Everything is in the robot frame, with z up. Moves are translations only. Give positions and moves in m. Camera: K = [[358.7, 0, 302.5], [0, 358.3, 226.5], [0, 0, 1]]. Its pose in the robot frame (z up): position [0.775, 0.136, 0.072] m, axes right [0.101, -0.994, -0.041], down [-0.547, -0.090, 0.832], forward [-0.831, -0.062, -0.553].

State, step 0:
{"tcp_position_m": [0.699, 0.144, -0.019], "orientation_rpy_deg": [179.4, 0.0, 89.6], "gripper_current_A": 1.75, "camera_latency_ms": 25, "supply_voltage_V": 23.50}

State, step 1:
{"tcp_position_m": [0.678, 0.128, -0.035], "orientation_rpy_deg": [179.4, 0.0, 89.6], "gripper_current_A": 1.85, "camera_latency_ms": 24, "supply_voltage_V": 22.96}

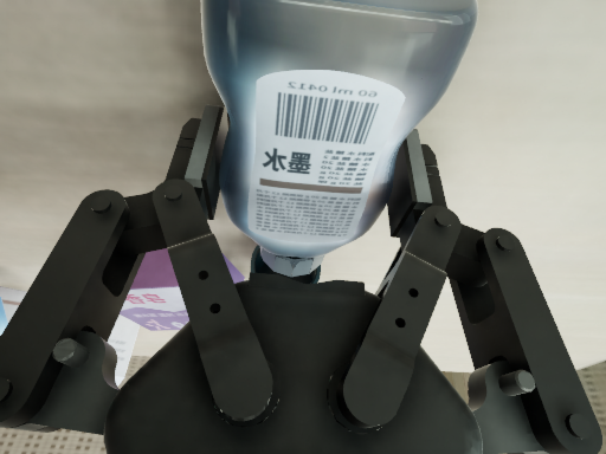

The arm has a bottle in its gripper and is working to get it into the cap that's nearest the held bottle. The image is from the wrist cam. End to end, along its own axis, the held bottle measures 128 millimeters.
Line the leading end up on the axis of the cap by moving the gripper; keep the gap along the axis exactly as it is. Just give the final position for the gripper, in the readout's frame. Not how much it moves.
[0.678, 0.130, -0.034]
